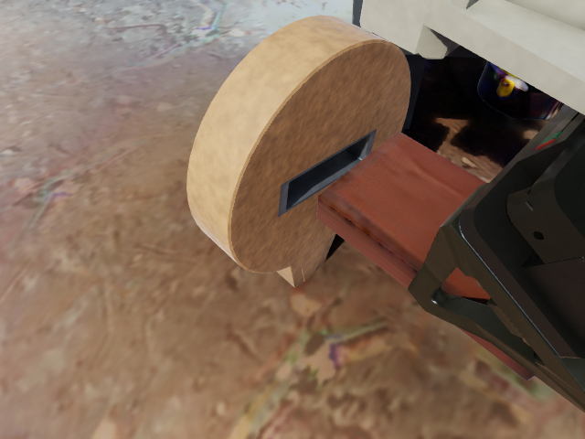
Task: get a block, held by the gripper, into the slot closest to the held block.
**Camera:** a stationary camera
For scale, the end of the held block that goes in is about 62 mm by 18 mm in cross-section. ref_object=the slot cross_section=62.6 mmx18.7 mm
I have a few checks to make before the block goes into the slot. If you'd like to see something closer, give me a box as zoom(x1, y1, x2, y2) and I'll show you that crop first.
zoom(240, 30, 520, 310)
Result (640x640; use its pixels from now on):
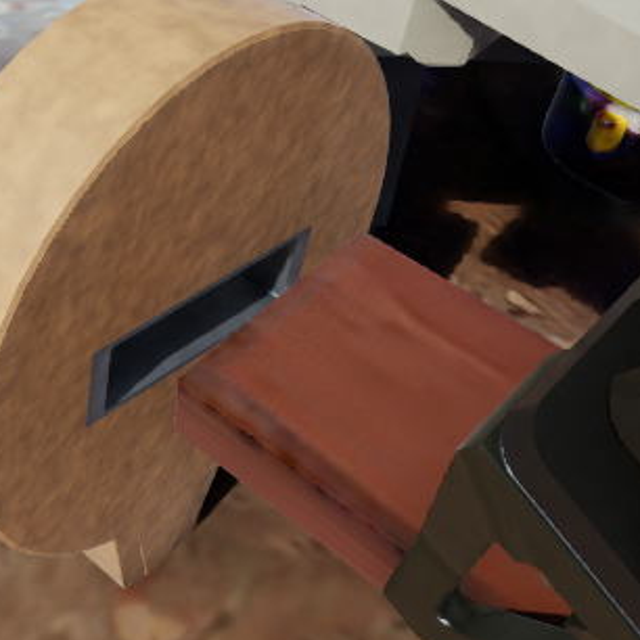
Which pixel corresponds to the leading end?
(269, 327)
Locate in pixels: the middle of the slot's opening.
(205, 321)
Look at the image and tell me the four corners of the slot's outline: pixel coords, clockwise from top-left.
(111, 348), (297, 238), (281, 299), (104, 412)
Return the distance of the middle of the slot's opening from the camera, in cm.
23.5 cm
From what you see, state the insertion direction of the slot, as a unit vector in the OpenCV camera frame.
[-0.70, -0.56, 0.45]
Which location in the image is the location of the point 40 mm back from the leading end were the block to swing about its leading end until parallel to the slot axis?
(418, 426)
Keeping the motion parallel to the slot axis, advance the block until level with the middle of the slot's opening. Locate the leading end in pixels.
(224, 297)
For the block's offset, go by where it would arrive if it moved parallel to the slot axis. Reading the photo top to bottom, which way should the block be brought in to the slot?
Toward the bottom
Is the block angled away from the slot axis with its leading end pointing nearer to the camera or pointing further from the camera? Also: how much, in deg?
Nearer, 0.7 degrees
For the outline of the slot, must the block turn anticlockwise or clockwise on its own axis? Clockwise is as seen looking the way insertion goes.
Clockwise
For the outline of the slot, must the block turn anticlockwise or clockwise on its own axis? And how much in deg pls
Clockwise, 9.9 degrees
